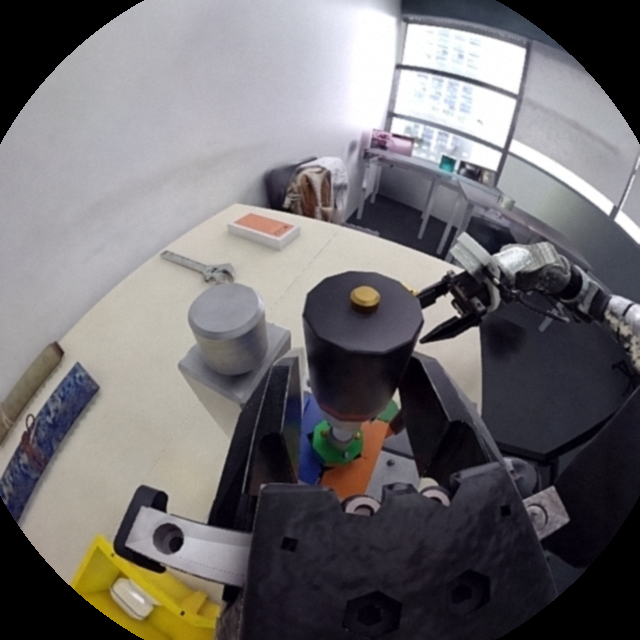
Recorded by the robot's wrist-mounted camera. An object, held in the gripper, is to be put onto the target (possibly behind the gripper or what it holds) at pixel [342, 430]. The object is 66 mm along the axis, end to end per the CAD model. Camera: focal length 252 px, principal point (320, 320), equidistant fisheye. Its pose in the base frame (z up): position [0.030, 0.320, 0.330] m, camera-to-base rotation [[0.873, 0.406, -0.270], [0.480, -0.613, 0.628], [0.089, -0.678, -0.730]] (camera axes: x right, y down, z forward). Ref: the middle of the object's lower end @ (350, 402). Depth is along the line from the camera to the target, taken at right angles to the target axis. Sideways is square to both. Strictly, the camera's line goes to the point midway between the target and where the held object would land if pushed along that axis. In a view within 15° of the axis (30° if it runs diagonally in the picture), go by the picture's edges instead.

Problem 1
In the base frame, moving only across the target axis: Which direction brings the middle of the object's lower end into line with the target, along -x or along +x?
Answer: +x
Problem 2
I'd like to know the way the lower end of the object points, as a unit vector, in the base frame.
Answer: [0.11, 0.04, -0.99]
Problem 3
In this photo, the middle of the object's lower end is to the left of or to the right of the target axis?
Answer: Left
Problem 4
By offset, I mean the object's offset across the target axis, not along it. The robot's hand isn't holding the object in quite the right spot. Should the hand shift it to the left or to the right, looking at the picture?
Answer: It should shift it to the right.
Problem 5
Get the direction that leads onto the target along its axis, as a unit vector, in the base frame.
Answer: [0.00, 0.00, -1.00]
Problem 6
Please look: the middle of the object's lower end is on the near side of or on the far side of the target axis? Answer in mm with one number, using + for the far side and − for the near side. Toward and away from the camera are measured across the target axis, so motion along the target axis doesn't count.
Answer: 6
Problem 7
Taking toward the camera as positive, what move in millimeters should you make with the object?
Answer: 6 mm
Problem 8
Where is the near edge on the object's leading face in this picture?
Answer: (336, 428)
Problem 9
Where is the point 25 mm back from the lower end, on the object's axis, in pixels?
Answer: (354, 374)
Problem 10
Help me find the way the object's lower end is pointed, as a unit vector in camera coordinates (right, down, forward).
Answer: [0.03, 0.70, 0.72]
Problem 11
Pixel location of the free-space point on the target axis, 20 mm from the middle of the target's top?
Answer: (350, 418)
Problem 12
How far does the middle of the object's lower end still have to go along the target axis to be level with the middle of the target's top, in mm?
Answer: 23 mm
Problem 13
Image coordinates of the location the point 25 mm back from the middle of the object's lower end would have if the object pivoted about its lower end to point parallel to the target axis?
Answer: (362, 375)
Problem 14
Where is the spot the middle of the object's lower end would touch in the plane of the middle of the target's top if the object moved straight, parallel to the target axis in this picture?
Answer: (342, 419)
